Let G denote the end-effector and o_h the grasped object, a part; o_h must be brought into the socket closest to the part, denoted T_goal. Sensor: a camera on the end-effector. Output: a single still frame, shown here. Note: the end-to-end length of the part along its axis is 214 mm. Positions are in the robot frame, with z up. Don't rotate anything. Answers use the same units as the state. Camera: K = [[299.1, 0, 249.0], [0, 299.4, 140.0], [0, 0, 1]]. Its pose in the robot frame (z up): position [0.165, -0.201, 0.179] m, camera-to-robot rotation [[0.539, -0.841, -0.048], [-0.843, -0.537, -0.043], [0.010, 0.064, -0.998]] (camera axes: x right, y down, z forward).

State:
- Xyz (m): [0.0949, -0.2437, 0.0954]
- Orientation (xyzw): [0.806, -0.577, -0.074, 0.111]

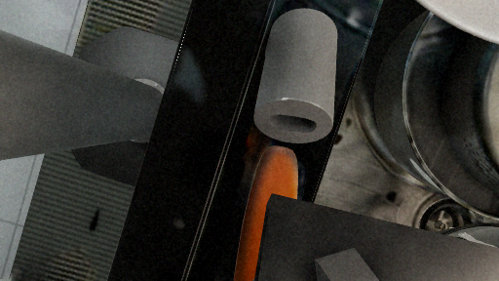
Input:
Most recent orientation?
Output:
[0.806, -0.577, -0.074, 0.111]
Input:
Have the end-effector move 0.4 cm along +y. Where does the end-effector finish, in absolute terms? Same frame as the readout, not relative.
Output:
[0.0949, -0.2397, 0.0954]
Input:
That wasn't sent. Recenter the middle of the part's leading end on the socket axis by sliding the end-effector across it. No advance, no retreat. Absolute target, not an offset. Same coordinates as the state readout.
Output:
[0.0961, -0.2463, 0.0958]
